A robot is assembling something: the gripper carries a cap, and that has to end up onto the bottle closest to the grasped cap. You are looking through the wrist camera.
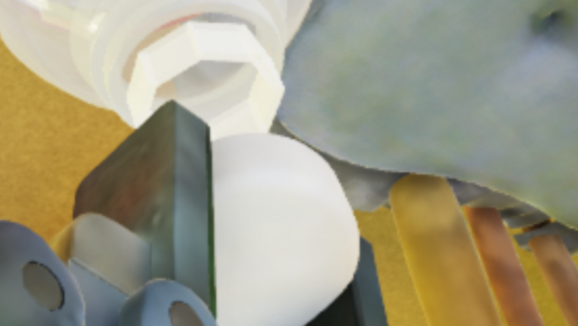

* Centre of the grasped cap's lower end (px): (243, 219)
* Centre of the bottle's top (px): (209, 108)
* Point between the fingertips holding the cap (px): (223, 213)
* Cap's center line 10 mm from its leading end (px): (258, 260)
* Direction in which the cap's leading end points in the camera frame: [-0.07, -0.45, 0.89]
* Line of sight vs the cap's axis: 35 degrees
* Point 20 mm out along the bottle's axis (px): (245, 205)

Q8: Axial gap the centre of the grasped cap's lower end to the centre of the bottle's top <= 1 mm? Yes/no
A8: No
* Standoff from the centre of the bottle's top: 18.8 mm
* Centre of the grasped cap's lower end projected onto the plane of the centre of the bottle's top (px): (210, 128)
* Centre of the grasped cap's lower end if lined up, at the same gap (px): (243, 199)

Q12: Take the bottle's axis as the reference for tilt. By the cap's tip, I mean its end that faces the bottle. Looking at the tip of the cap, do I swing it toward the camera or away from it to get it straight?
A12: Toward

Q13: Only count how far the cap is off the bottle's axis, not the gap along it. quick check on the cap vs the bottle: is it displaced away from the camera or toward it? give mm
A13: away from the camera, 4.0 mm

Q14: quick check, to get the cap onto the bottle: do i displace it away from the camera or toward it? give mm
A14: toward the camera, 4.0 mm

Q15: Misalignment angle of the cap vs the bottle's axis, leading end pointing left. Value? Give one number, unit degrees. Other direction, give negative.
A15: 0
